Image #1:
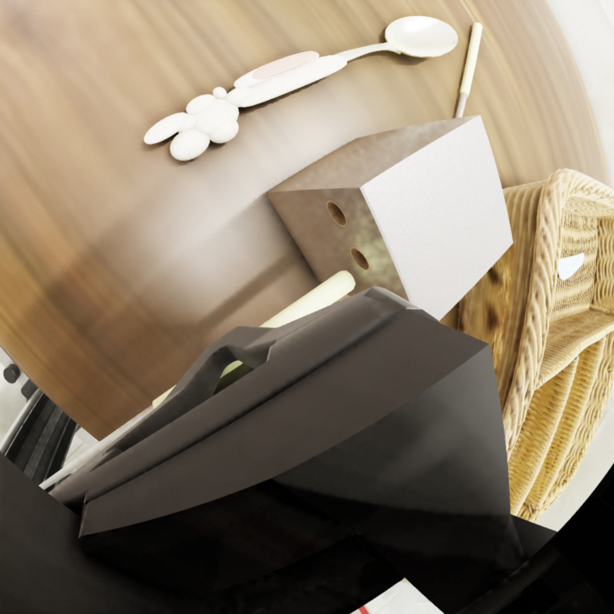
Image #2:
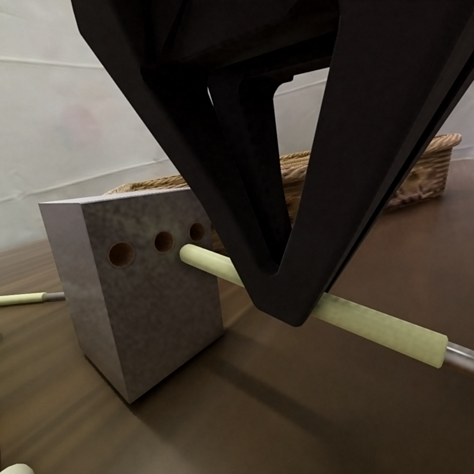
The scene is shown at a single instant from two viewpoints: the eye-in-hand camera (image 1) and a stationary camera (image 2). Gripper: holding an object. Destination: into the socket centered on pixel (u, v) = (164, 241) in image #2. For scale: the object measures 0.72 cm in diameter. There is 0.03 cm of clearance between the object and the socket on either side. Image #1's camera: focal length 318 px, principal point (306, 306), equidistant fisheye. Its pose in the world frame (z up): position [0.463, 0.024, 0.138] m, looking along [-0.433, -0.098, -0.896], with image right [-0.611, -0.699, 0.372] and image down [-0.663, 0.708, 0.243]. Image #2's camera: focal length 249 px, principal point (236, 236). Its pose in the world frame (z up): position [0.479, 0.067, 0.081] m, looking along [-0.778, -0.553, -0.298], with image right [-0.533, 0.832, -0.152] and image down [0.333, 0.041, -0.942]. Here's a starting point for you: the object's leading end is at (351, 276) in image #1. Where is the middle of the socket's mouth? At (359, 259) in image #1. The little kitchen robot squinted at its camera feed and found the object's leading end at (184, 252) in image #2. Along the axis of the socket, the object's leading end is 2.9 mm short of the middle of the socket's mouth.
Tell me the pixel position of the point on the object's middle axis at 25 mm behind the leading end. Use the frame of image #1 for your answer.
(287, 320)
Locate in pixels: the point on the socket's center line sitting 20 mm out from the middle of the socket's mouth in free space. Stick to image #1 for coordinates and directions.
(308, 298)
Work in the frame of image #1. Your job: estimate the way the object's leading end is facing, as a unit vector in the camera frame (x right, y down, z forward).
[0.83, -0.56, 0.06]
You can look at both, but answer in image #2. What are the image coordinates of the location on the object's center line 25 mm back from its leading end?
(231, 270)
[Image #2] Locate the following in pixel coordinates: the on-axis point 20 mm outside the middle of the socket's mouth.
(198, 248)
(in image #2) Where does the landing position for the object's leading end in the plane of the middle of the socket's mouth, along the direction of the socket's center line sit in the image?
(180, 251)
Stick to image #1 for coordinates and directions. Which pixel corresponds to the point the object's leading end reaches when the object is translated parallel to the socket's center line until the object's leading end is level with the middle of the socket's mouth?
(358, 271)
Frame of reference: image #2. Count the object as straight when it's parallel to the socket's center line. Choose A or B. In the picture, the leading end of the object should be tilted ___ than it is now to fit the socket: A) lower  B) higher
A
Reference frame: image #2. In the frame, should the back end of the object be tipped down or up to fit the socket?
up
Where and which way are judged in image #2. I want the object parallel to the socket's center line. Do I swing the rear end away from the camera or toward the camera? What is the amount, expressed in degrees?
Toward, 2°
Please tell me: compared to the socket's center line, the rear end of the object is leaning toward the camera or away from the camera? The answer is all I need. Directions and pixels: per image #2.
Away
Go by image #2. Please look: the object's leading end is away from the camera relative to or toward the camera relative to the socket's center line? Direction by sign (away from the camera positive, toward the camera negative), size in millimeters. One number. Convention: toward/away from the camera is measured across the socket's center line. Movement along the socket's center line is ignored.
8
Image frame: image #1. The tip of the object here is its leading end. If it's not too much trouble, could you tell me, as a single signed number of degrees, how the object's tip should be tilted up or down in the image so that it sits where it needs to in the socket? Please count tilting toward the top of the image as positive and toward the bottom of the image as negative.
+4°
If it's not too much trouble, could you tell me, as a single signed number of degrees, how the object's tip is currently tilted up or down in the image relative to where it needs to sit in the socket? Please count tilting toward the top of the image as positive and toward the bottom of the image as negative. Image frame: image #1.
-4°
